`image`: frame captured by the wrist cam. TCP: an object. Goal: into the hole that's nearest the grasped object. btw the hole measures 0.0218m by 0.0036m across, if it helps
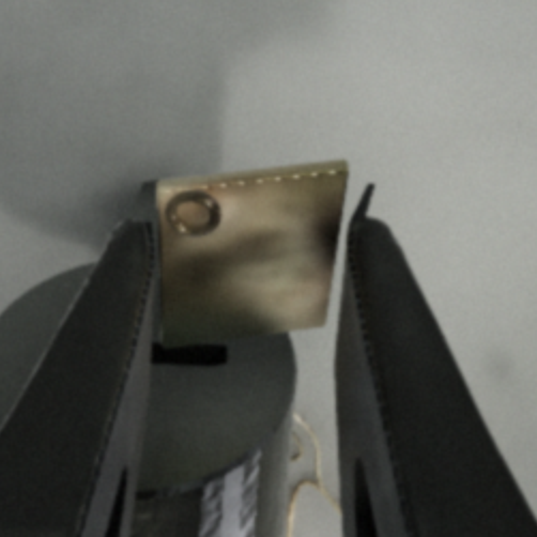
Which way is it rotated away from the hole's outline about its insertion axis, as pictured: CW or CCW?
CCW
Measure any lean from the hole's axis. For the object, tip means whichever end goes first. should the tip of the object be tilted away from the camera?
no
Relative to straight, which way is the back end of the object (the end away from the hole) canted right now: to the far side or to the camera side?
Camera side
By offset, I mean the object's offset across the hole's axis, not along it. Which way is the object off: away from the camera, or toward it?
toward
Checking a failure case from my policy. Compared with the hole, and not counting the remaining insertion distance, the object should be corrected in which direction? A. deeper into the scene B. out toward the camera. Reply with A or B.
A
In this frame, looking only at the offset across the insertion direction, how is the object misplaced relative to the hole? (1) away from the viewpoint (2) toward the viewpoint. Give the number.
2
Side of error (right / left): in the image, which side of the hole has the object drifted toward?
Right
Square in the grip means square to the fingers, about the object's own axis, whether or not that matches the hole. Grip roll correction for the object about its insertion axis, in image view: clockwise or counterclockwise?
clockwise
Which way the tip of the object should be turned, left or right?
It should be turned to the left.
